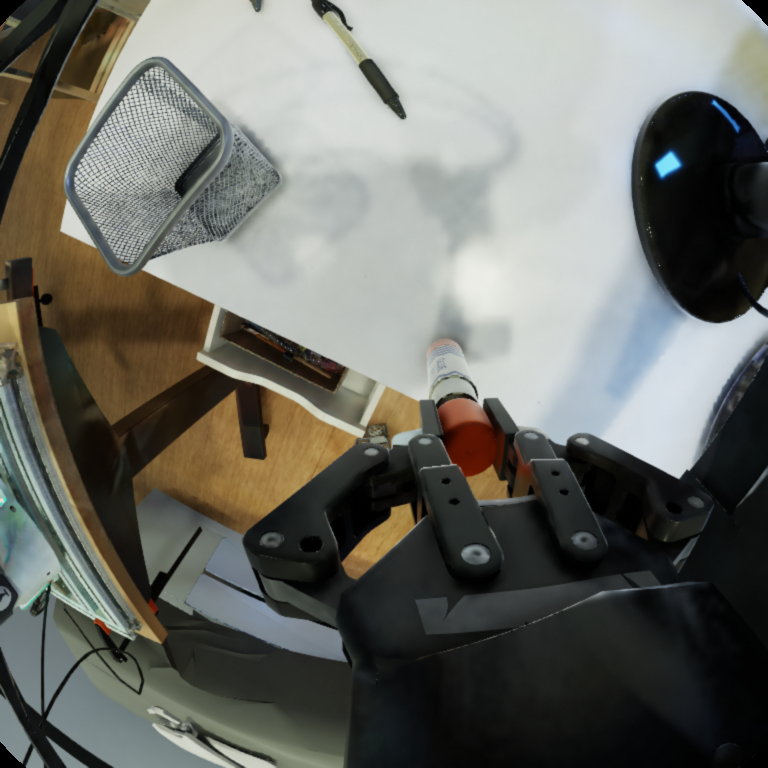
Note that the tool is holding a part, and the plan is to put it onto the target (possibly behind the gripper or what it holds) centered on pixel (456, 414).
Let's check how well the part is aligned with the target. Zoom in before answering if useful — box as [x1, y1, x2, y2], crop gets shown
[400, 350, 520, 470]
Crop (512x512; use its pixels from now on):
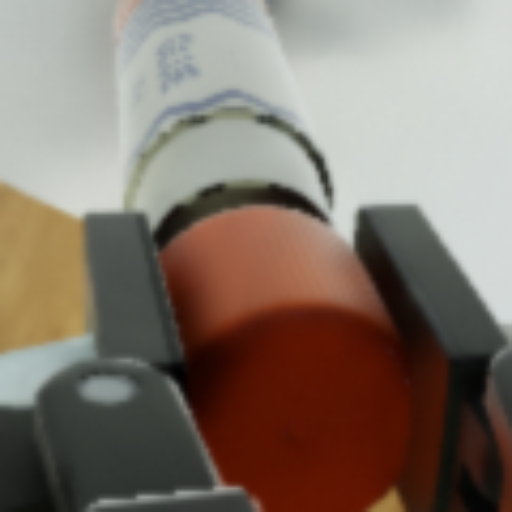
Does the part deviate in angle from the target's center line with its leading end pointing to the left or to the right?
left
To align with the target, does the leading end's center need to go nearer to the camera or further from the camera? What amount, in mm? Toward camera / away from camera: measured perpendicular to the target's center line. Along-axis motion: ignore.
nearer, 1.5 mm
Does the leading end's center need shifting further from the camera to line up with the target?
no
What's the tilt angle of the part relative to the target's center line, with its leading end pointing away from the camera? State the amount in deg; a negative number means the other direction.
0
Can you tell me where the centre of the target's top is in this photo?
[243, 274]
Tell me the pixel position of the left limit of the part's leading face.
[132, 348]
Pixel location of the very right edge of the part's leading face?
[370, 290]
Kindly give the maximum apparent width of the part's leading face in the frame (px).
246 px
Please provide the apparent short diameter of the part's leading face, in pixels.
215 px
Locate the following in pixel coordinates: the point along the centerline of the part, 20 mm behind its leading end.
[285, 410]
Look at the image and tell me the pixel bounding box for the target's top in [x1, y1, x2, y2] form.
[140, 179, 344, 364]
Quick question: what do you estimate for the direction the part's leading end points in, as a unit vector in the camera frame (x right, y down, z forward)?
[0.02, -0.34, 0.94]
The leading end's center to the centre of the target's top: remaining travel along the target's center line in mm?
8.2 mm
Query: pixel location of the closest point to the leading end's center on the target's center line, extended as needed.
[249, 307]
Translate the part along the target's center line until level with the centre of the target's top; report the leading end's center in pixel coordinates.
[245, 286]
